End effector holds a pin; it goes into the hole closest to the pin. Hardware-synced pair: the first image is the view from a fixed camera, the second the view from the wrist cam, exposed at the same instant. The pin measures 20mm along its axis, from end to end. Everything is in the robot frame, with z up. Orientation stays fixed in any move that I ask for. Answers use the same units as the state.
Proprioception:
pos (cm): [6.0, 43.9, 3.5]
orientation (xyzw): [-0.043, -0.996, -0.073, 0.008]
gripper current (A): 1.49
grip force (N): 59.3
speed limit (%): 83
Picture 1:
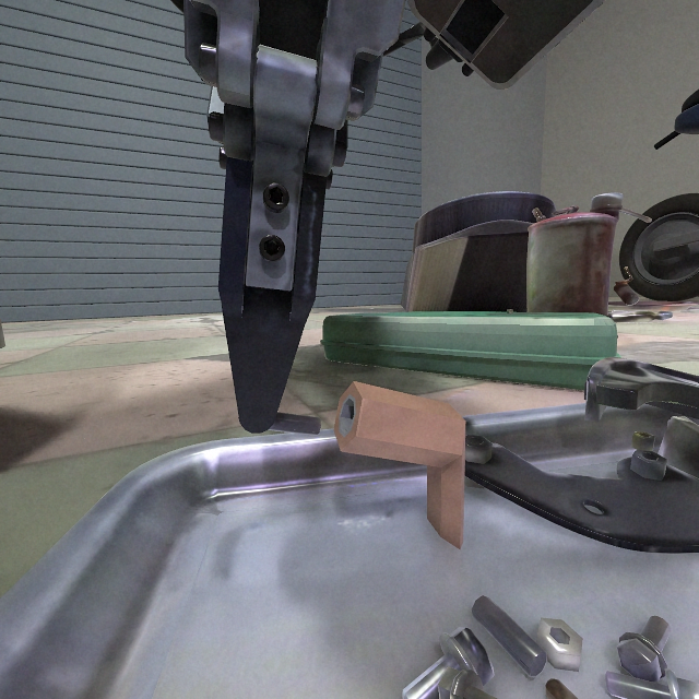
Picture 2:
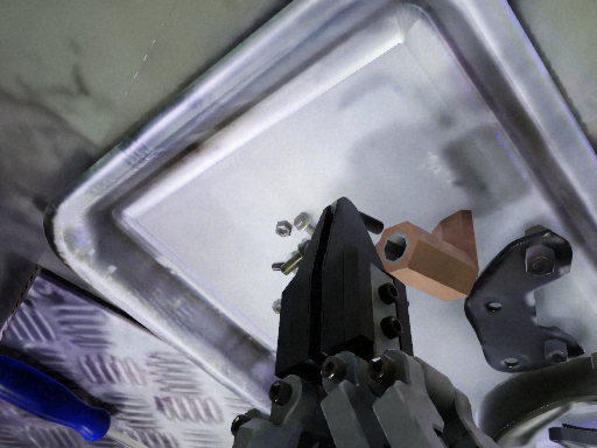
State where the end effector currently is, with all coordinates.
[6.0, 43.9, 3.5]

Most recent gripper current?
1.49 A

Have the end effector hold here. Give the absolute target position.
[6.0, 43.9, 3.5]
